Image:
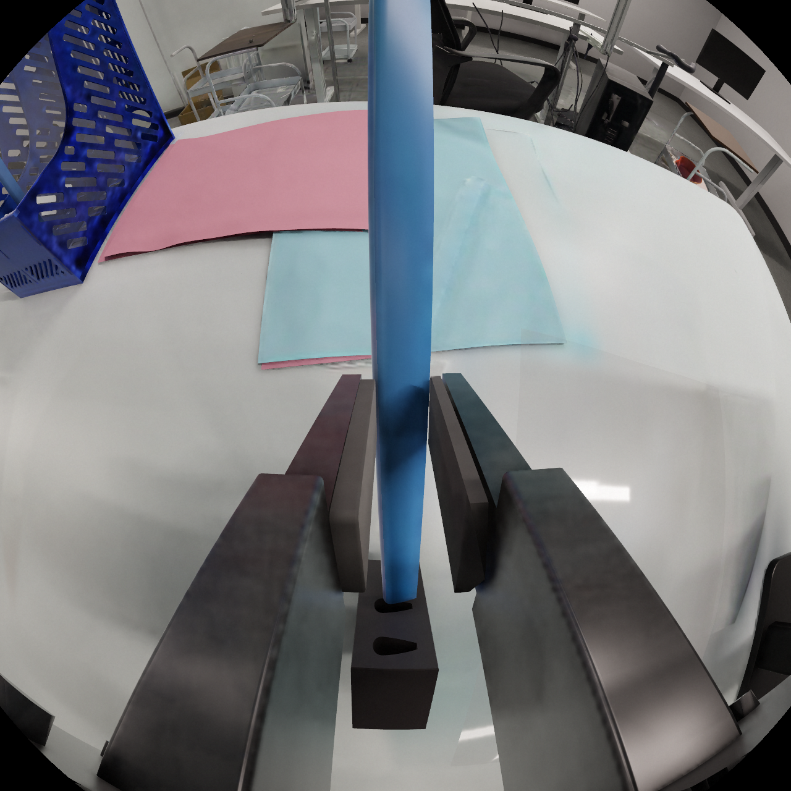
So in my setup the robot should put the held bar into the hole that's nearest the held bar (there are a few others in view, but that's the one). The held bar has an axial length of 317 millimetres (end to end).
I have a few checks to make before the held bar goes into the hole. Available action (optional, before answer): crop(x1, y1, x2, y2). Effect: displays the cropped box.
crop(330, 500, 470, 640)
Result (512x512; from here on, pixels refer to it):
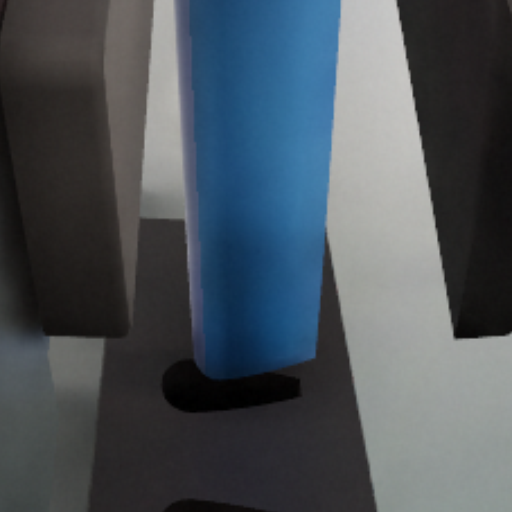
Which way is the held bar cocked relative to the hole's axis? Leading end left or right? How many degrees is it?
right, 2 degrees
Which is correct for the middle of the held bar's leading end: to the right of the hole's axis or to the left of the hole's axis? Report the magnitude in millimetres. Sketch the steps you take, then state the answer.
Leading end at (254, 349), hole at (231, 386)
Gap along the axis ≈ 4.2 mm
Pushed straight in, it lands at (251, 378)
Its miss has a component of 20.0 px right
Scale that way ≈ 9.21 px/mm
Offset = 20.0 / 9.21 = 2.2 mm
=> right, 2.2 mm
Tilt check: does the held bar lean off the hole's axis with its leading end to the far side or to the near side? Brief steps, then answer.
If it were straight, the held bar would be seen about 52° from end-on
It's seen about 30° from end-on
Its rear end leans 52 - 30 = 22° to the near side, so its leading end points to the far side
=> far side
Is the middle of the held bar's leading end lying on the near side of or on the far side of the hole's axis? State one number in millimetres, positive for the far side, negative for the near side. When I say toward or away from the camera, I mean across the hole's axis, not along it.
1.7
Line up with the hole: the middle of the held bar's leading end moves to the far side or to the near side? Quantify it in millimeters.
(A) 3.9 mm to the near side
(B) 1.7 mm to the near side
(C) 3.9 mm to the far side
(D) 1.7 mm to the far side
B
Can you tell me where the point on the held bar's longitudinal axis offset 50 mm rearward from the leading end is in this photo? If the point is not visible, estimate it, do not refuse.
(256, 39)
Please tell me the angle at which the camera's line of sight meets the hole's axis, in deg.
51 degrees
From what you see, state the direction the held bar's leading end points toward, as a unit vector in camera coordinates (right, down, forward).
[0.00, 0.89, 0.45]
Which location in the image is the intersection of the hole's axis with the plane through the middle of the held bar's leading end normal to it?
(233, 357)
